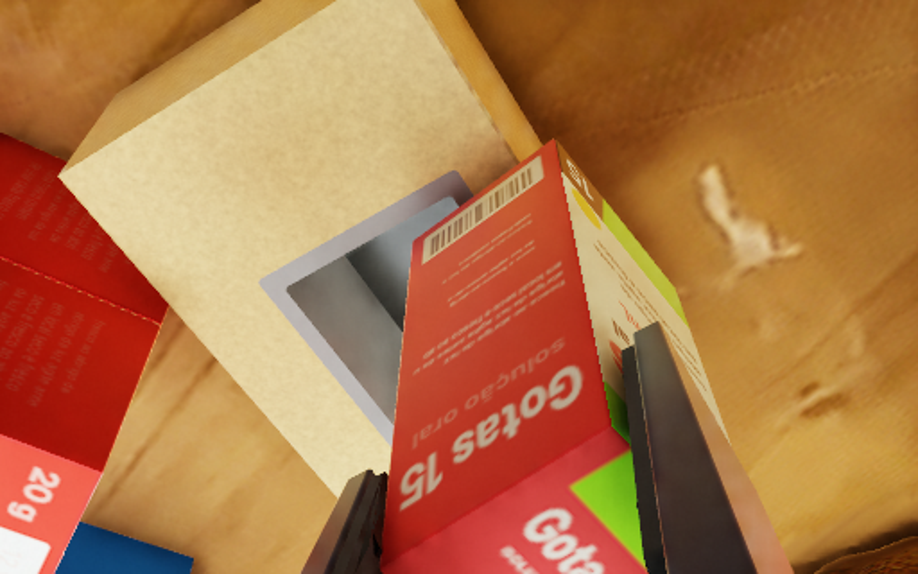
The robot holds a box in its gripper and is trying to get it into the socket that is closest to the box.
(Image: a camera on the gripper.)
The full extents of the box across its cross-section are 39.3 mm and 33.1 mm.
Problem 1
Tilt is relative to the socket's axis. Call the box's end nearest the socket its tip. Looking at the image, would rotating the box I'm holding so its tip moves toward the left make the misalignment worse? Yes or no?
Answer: No
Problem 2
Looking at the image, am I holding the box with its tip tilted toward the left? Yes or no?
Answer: No
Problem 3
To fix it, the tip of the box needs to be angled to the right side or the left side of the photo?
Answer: It needs to be angled to the left side.
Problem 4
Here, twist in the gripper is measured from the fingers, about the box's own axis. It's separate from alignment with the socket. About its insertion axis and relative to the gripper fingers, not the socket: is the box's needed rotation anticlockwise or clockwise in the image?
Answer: clockwise
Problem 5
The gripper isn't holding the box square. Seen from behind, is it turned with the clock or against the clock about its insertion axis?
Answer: It's turned against the clock.
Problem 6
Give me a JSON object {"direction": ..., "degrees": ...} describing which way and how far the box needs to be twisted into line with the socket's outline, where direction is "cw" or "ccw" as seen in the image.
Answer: {"direction": "cw", "degrees": 7}
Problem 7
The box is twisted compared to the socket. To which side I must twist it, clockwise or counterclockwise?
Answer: Clockwise
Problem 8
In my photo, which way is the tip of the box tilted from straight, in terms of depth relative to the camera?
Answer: Away from the camera
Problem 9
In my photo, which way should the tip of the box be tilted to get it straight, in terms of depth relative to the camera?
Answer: Toward the camera
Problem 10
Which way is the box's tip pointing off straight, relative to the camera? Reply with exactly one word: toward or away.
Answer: away
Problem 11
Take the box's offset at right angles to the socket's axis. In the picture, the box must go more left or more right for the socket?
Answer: More left
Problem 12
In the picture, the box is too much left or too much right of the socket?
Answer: Too much right
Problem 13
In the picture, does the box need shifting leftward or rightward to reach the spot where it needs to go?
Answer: It needs shifting leftward.
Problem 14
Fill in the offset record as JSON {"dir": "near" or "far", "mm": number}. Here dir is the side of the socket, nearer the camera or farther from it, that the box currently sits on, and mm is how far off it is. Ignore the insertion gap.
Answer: {"dir": "near", "mm": 12.4}
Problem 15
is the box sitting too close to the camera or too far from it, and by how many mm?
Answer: too close to the camera, 12.4 mm
